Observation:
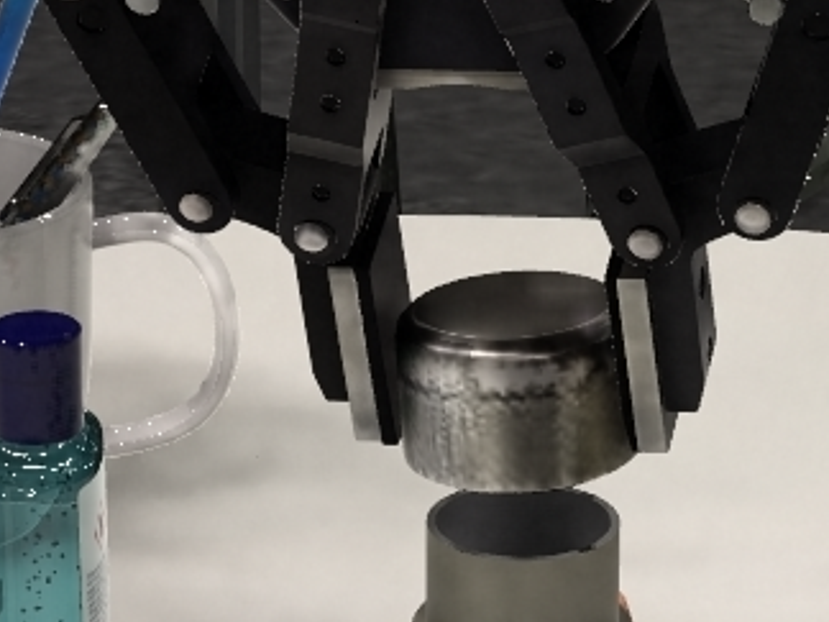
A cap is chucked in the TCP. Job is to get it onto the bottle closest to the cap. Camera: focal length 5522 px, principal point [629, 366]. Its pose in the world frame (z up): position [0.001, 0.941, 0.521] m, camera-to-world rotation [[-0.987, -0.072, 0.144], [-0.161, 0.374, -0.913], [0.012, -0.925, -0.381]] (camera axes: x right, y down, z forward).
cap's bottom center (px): [523, 454]
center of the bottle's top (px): [523, 520]
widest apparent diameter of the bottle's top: 192 px
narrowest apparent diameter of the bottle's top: 78 px
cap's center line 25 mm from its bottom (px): [514, 312]
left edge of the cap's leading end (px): [404, 461]
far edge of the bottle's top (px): [523, 480]
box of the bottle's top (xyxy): [426, 481, 618, 560]
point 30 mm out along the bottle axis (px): [523, 351]
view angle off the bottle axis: 66.0°
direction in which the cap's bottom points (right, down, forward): [0.05, 0.93, 0.36]
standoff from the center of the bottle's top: 12 mm
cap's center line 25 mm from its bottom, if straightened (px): [524, 313]
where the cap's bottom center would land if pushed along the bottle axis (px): [523, 520]
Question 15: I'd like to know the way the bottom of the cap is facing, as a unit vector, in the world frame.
[-0.07, 0.02, -1.00]
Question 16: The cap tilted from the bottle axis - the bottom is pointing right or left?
right
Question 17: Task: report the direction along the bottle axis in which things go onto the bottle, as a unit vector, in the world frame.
[0.00, 0.00, -1.00]
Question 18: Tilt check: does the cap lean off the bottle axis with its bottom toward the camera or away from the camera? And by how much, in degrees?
toward, 1.6°
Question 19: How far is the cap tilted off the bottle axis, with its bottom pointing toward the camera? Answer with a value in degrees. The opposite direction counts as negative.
+1.6
